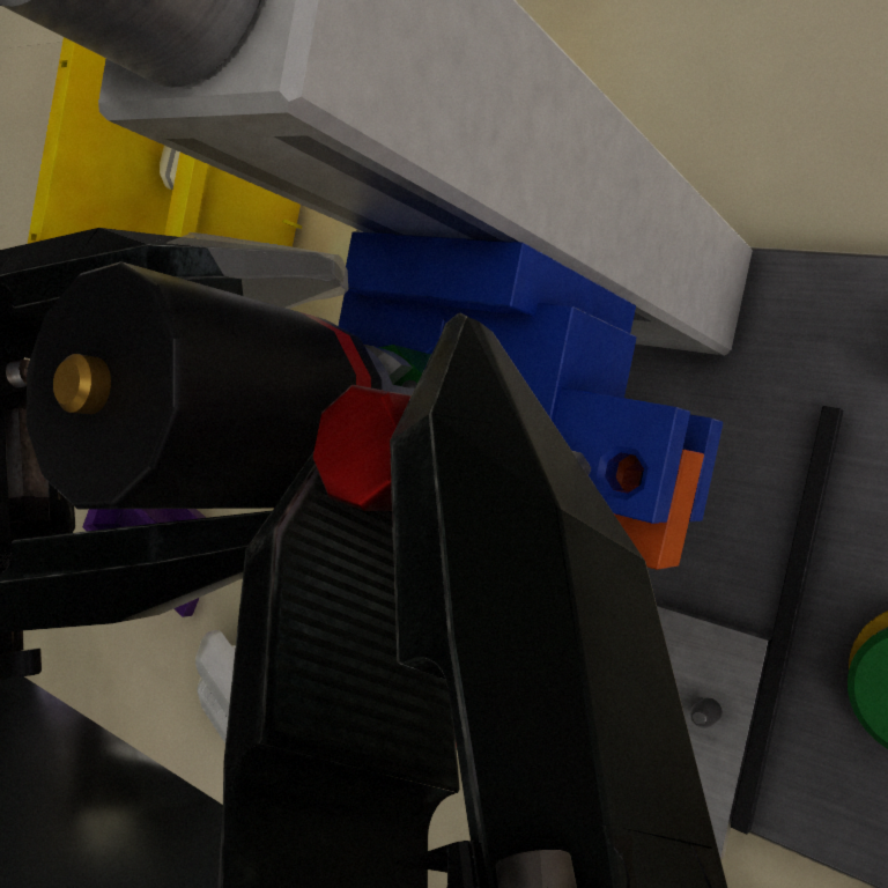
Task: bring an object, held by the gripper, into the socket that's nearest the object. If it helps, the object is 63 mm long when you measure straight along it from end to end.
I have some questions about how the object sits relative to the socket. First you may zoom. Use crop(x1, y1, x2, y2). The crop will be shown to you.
crop(530, 410, 690, 570)
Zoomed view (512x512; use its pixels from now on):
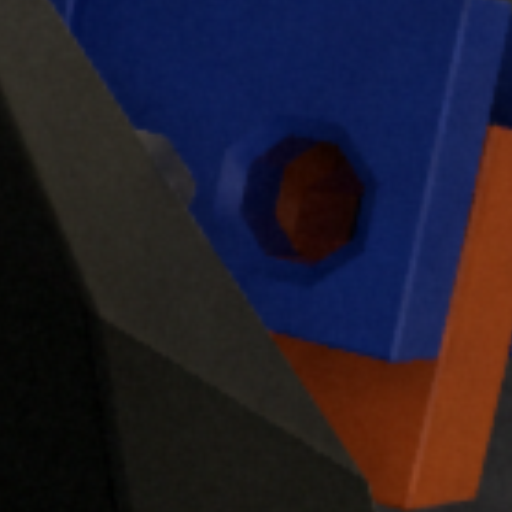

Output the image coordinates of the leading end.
[176, 188]

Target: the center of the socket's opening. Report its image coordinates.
[294, 199]

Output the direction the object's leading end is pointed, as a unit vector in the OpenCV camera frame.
[0.60, 0.07, 0.80]

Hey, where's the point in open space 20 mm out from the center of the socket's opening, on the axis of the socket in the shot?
[153, 185]

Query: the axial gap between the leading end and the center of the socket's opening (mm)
7.4 mm

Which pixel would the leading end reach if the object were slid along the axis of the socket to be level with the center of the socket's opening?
[227, 192]

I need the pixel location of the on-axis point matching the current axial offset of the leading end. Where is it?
[246, 194]

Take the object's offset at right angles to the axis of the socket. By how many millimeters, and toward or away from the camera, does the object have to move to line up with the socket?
4.3 mm toward the camera.

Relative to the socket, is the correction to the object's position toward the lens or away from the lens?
Toward the lens
